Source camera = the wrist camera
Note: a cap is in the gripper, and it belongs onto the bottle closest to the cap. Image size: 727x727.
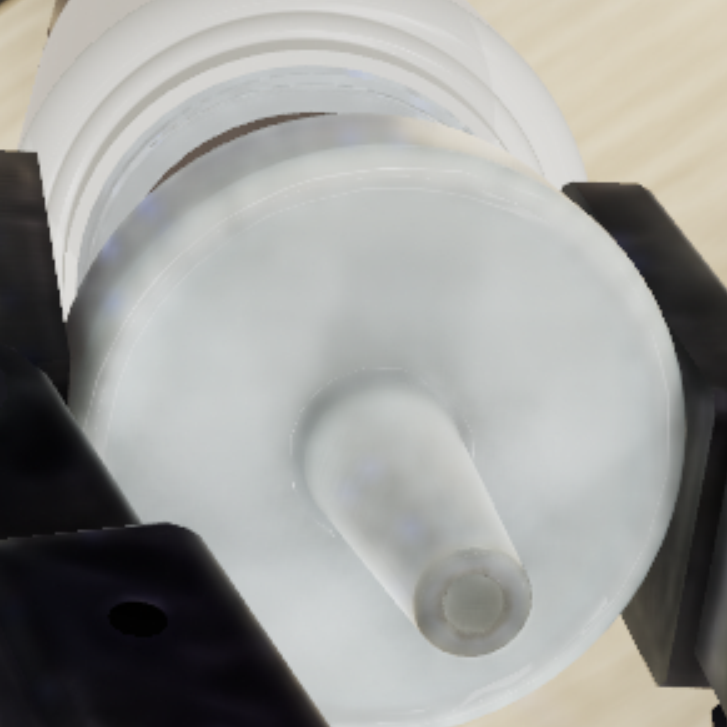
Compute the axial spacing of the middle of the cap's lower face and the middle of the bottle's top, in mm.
18.2 mm

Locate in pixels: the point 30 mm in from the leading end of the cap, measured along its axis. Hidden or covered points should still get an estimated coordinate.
(458, 575)

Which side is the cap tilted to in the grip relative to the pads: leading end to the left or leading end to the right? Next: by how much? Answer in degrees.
0°

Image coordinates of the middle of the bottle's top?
(309, 307)

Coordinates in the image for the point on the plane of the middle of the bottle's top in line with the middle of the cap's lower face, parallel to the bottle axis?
(324, 322)

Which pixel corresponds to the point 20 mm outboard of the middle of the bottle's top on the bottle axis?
(332, 393)

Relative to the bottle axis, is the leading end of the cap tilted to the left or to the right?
Left

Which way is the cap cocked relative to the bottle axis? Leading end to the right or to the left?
Left

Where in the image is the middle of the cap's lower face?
(346, 401)

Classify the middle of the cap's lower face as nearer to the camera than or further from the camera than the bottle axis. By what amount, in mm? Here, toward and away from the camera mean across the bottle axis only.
Further, 1.5 mm

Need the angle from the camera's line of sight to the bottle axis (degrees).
17°
